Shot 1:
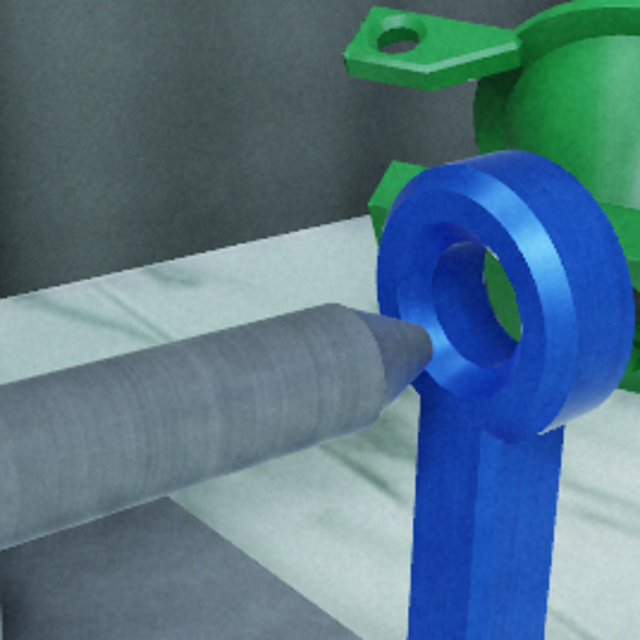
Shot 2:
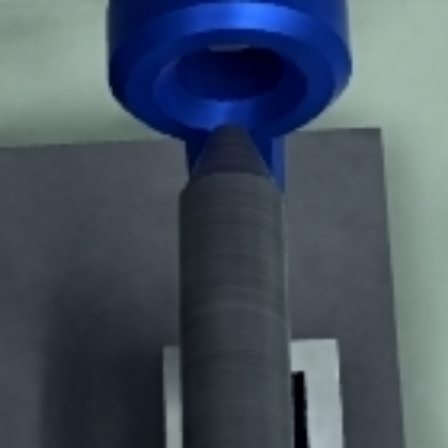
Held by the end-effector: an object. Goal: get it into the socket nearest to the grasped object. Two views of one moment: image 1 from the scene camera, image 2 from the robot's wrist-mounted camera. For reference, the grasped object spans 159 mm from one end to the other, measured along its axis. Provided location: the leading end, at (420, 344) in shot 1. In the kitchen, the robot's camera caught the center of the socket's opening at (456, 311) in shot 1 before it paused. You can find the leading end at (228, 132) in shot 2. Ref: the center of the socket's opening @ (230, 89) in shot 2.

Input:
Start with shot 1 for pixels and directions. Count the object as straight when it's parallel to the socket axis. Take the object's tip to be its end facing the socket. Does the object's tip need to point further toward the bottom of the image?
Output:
No
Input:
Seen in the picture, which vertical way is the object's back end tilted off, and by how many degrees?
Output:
Up, 3°
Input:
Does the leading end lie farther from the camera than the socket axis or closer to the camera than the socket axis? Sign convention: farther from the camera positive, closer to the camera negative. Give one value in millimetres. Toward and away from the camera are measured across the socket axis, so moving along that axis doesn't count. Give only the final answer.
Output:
2
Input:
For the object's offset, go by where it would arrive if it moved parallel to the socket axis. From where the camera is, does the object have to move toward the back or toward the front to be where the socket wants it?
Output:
front
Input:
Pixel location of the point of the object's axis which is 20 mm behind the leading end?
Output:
(242, 396)
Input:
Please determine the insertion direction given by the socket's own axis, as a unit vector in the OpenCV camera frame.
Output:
[0.66, -0.23, 0.71]
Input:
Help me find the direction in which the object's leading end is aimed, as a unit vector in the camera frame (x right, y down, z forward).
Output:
[0.66, -0.19, 0.72]
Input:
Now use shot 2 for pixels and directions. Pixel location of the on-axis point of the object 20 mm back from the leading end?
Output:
(233, 284)
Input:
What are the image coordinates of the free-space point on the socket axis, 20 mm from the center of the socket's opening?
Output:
(236, 244)
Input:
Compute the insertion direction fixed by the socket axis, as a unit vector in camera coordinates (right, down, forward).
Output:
[-0.03, -0.93, 0.36]
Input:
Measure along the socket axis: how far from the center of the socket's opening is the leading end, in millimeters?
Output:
4 mm
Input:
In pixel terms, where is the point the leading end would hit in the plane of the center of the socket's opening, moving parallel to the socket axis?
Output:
(227, 101)
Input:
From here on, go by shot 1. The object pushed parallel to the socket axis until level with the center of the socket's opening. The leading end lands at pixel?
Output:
(452, 333)
